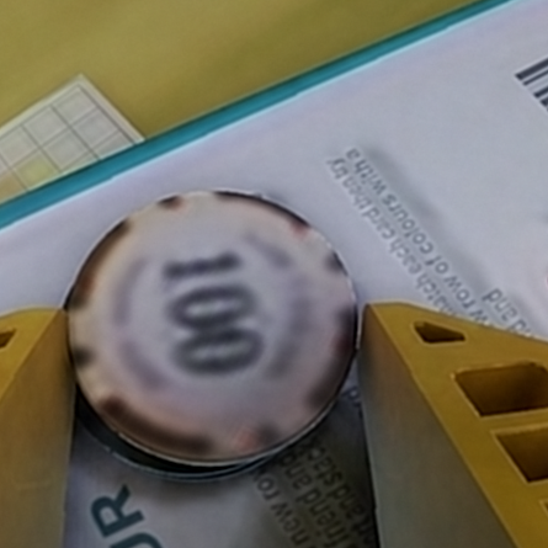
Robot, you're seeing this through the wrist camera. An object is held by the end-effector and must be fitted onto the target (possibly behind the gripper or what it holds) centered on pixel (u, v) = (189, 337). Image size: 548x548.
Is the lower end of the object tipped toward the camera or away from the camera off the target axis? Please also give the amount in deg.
toward, 1 deg
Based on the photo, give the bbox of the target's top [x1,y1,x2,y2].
[54, 217, 326, 474]
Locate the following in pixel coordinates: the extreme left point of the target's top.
(53, 353)
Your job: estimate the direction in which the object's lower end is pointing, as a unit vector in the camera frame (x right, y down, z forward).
[0.01, 0.56, 0.83]
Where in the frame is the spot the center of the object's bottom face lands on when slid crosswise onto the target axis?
(186, 326)
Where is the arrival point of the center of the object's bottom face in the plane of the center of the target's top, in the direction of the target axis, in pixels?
(212, 335)
